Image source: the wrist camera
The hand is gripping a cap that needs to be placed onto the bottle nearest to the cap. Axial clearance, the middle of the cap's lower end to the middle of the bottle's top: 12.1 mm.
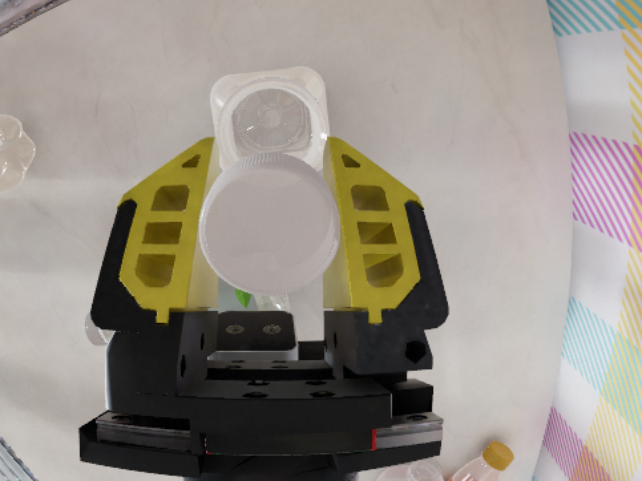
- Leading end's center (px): [270, 216]
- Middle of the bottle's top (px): [271, 135]
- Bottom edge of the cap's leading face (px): [271, 274]
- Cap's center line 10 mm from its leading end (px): [269, 227]
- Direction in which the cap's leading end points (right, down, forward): [-0.05, -0.35, 0.94]
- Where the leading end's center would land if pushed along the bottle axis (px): [270, 206]
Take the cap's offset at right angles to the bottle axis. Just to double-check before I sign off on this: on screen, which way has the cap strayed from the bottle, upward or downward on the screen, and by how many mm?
Downward, 24.0 mm
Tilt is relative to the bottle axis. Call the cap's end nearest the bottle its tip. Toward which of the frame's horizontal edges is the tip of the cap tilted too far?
Toward the top edge
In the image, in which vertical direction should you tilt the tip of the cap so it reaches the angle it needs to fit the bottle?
Down
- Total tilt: 3 degrees
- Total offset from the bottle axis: 24.0 mm
